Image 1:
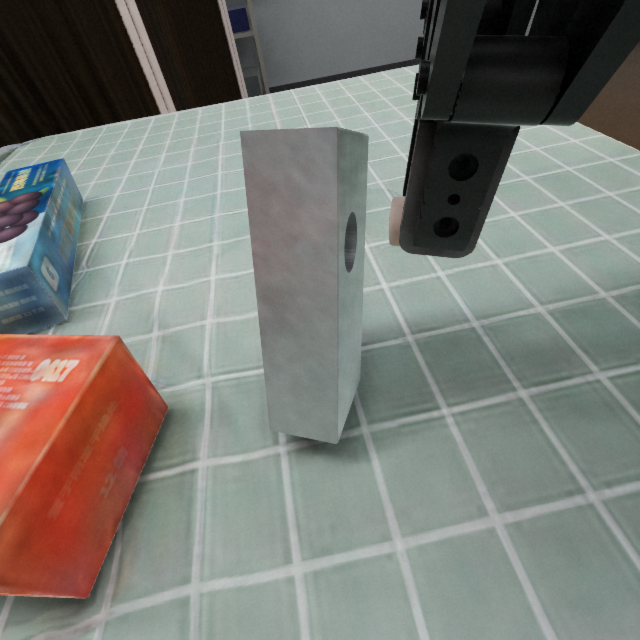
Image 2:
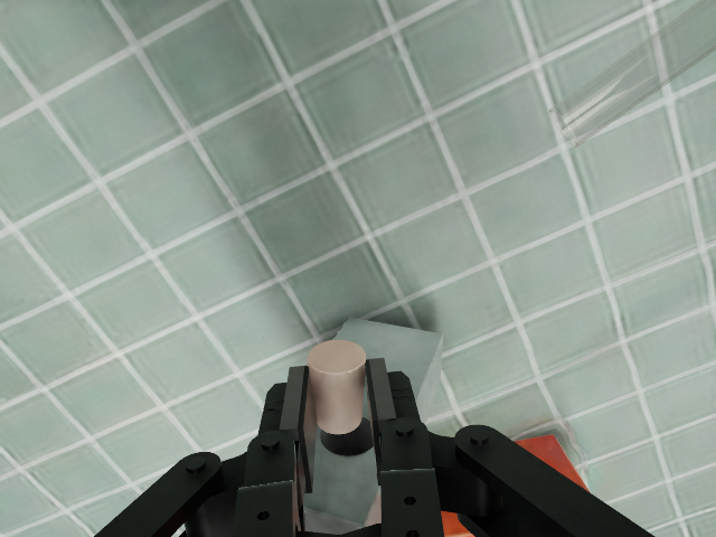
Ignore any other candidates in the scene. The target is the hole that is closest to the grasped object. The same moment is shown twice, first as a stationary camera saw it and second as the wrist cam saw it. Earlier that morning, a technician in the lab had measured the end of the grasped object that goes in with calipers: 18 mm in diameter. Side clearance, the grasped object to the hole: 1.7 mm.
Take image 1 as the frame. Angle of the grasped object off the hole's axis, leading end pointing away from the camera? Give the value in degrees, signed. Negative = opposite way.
0

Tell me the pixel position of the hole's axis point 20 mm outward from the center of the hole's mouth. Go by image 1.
x=407, y=245

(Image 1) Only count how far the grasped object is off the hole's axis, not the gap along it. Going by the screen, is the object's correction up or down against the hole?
The correction is down on the screen.

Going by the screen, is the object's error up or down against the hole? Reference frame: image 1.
The error is up on the screen.

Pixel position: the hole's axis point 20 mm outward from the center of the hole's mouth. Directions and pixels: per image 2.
x=347, y=391

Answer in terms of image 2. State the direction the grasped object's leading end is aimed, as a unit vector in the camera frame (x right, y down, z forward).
[0.01, 0.89, 0.46]

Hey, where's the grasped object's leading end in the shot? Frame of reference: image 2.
x=339, y=418

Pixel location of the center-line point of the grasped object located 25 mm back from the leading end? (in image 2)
x=336, y=360

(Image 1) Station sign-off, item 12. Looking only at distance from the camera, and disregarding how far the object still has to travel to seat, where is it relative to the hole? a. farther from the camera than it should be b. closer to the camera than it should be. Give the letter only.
b

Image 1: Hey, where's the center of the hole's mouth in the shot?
x=351, y=242

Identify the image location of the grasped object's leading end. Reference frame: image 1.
x=391, y=221

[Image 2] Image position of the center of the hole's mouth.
x=348, y=434

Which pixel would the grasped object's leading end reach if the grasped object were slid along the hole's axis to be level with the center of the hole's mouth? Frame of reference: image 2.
x=340, y=448

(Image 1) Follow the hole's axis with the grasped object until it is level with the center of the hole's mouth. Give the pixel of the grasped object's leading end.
x=351, y=220

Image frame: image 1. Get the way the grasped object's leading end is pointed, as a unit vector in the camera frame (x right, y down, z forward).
[-0.96, -0.09, 0.28]

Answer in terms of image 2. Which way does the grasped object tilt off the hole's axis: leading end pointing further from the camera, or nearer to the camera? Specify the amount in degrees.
Further, 1 degree
